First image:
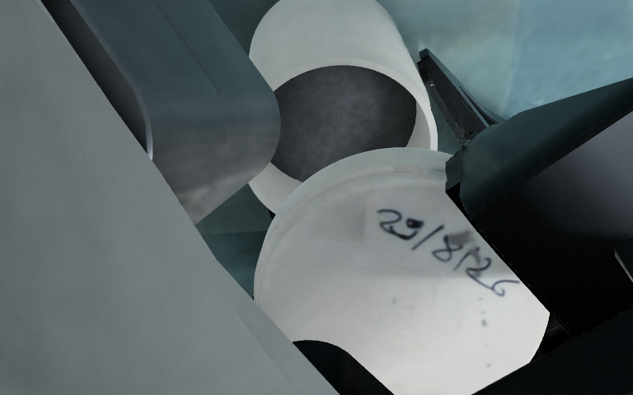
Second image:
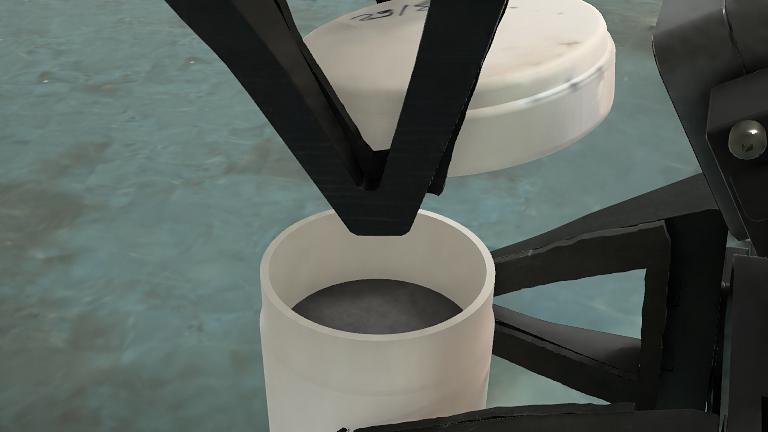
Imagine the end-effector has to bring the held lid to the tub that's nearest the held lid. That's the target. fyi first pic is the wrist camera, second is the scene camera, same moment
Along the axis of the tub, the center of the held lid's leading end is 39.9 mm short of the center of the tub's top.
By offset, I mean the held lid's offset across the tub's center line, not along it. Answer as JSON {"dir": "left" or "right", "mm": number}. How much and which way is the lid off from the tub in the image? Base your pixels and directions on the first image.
{"dir": "right", "mm": 9}

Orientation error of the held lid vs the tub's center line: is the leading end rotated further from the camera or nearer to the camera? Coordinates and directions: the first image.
Further

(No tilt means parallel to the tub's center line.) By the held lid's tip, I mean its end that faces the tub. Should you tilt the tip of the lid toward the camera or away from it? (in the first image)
toward

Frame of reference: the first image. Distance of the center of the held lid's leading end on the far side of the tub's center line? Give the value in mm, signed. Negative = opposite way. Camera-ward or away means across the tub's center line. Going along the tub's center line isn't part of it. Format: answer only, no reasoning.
+12

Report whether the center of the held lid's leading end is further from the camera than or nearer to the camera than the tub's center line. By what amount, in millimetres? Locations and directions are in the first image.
Further, 12 mm

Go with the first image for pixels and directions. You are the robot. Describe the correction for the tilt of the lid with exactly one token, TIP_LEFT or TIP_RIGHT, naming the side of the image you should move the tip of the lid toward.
TIP_LEFT

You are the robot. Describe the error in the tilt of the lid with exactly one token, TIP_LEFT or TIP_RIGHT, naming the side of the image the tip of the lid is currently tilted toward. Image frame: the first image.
TIP_RIGHT
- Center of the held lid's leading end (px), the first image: (398, 274)
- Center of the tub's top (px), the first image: (339, 151)
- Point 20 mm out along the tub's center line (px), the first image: (345, 191)
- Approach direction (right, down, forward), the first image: [-0.04, -0.54, 0.84]
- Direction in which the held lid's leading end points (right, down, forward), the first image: [0.06, -0.43, 0.90]
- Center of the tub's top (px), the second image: (377, 264)
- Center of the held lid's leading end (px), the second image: (452, 107)
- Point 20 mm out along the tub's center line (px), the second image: (378, 187)
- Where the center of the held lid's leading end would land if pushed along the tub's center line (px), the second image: (442, 270)
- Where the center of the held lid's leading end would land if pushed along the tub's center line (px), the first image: (377, 183)

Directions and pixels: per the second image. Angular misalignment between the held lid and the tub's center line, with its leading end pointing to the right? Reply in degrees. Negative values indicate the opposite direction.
+8

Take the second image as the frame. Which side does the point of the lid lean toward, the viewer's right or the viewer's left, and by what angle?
The viewer's right, 8°
